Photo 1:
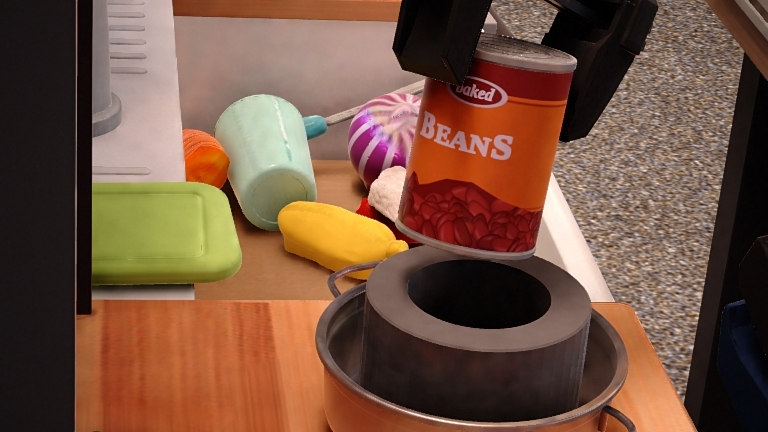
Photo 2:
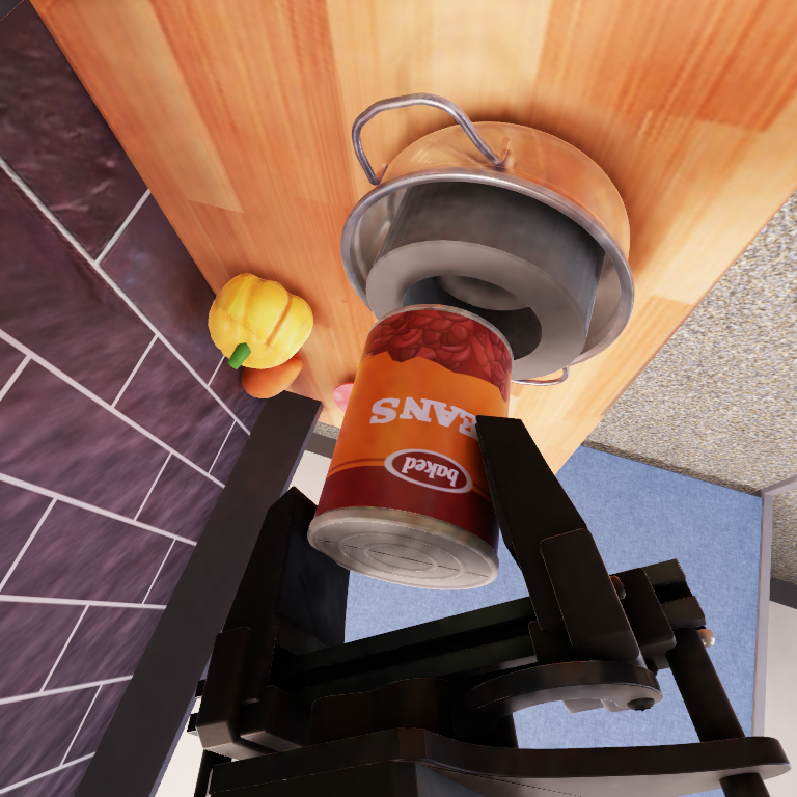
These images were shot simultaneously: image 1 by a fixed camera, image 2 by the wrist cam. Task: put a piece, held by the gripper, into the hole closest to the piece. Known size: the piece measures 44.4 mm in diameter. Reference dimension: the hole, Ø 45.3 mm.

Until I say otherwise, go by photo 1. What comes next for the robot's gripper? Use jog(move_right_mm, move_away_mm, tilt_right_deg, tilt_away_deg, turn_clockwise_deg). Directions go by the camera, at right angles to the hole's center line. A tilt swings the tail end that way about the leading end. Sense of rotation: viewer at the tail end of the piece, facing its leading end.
jog(6.2, -2.8, -6, -13, 0)
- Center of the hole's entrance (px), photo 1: (478, 293)
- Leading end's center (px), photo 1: (464, 238)
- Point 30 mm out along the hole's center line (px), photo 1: (488, 206)
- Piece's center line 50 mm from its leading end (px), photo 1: (497, 82)
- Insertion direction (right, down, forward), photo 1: [-0.07, 0.90, 0.44]
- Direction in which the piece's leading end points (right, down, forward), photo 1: [-0.19, 0.95, 0.24]
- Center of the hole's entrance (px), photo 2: (469, 323)
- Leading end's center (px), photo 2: (438, 357)
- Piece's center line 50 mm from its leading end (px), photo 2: (408, 513)
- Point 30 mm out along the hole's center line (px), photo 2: (442, 405)
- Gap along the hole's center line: 17.1 mm
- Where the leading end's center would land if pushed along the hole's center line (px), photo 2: (453, 312)
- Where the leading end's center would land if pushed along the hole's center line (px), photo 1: (459, 286)
